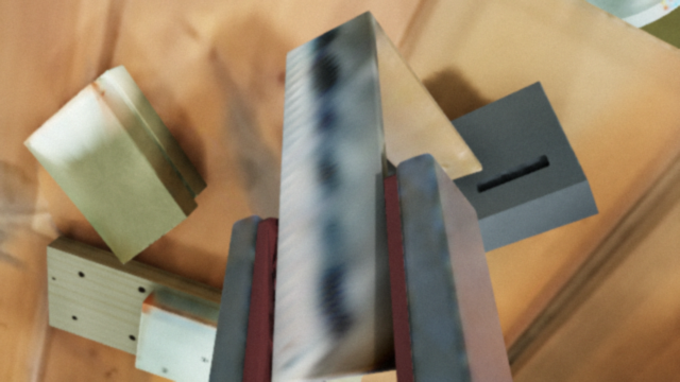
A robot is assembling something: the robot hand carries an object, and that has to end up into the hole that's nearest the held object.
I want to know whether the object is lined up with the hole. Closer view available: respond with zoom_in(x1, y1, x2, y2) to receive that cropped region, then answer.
zoom_in(250, 0, 610, 360)
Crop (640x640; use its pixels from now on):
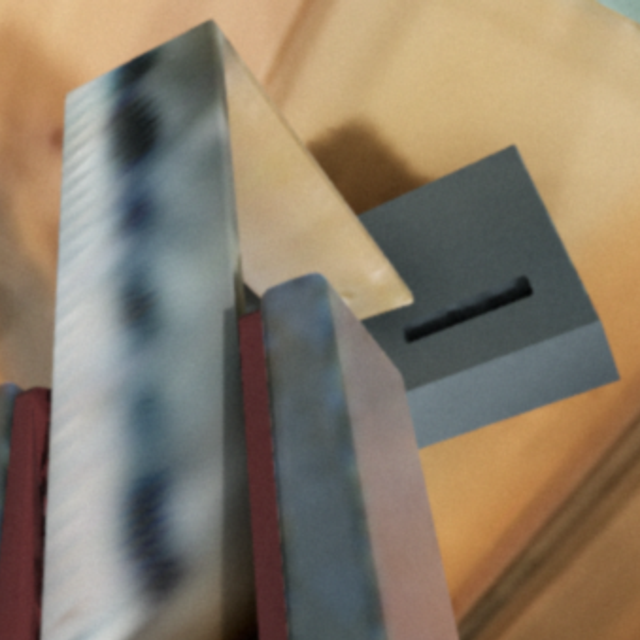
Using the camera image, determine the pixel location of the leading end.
[355, 316]
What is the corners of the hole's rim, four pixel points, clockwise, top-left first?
[399, 324], [525, 274], [534, 294], [406, 344]
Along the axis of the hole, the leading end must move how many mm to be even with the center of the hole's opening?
6 mm
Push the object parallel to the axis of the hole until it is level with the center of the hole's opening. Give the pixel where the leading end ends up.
[367, 333]
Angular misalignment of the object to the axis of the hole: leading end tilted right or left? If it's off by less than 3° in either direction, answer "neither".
neither
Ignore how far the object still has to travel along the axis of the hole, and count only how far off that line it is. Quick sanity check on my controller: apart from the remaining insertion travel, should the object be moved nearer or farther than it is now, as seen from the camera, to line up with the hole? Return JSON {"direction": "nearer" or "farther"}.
{"direction": "nearer"}
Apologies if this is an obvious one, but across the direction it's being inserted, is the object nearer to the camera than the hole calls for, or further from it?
further
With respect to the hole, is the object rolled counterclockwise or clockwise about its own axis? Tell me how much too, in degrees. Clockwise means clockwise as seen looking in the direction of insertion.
clockwise, 6°
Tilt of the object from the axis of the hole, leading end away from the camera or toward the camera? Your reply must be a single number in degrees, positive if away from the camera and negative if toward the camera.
-1
